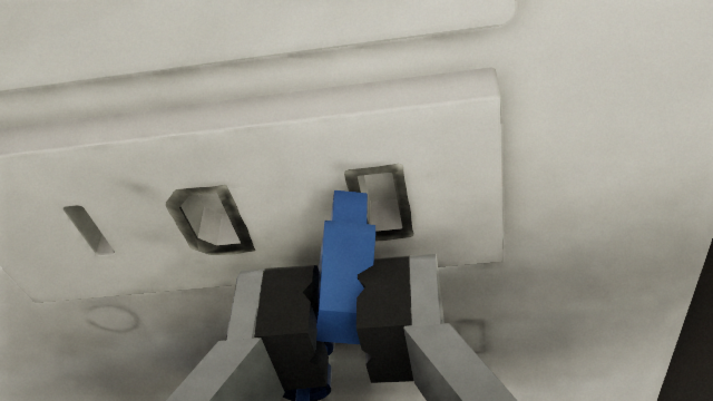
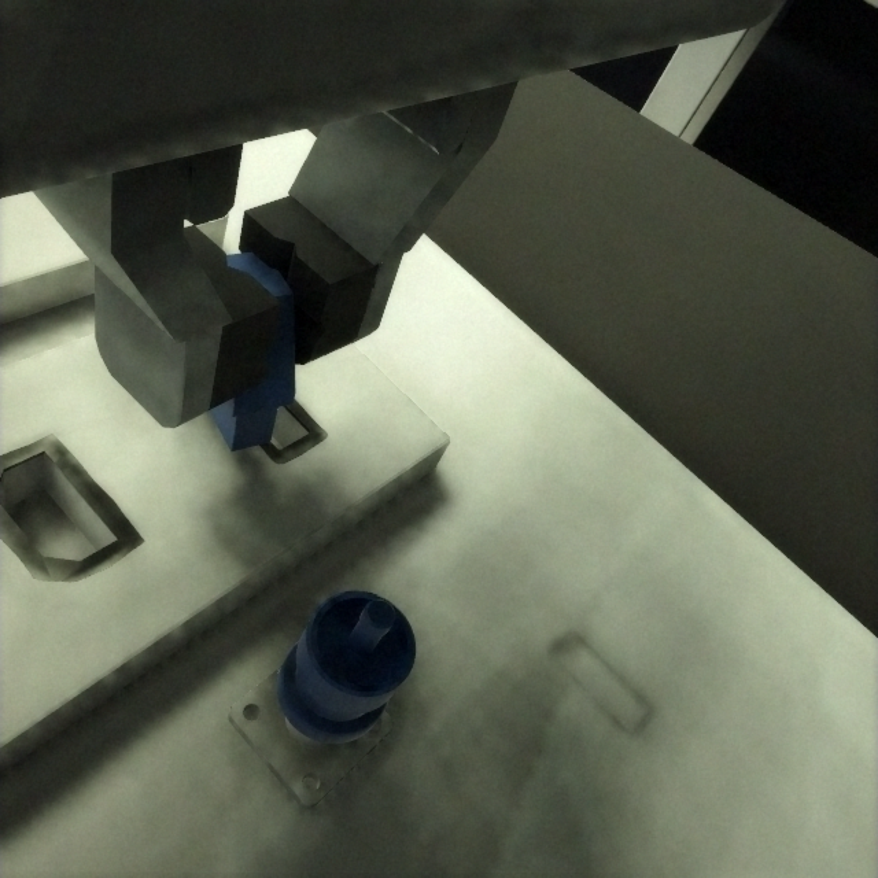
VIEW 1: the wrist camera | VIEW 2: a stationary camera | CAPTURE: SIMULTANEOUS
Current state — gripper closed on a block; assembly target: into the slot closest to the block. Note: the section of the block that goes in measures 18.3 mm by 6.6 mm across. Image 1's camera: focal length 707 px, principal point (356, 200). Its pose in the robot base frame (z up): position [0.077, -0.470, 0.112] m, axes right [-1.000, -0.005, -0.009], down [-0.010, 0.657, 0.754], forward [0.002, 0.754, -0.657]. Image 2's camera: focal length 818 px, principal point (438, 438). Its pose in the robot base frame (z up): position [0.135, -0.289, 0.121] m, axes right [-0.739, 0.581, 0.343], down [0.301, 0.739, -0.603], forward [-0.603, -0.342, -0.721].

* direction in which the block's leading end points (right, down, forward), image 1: [0.02, -0.70, 0.71]
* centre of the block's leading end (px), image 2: (227, 405)
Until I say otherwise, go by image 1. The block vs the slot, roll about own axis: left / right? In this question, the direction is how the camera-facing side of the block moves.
right
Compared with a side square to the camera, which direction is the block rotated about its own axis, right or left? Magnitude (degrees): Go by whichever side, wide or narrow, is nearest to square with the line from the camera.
right, 5 degrees
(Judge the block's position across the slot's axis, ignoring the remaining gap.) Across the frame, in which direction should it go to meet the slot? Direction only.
right
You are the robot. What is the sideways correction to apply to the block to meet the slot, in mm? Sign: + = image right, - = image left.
+7.2 mm
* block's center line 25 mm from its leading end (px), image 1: (341, 322)
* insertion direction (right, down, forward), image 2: [-0.34, 0.60, 0.72]
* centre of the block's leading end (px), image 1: (345, 223)
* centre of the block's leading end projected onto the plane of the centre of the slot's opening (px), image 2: (224, 420)
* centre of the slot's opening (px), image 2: (258, 402)
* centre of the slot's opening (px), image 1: (380, 204)
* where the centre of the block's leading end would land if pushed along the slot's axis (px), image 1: (346, 208)
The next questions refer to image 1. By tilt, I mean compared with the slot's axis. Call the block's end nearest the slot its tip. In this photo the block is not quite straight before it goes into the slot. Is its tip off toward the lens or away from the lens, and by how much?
Away from the lens, 4°
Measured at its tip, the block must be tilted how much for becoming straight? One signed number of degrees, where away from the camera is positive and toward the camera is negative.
-4°
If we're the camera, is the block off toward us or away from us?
away from us
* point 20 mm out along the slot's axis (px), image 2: (283, 318)
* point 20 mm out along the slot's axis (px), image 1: (382, 284)
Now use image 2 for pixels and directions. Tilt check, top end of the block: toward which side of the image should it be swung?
Right
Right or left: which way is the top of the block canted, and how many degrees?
Left, 3 degrees
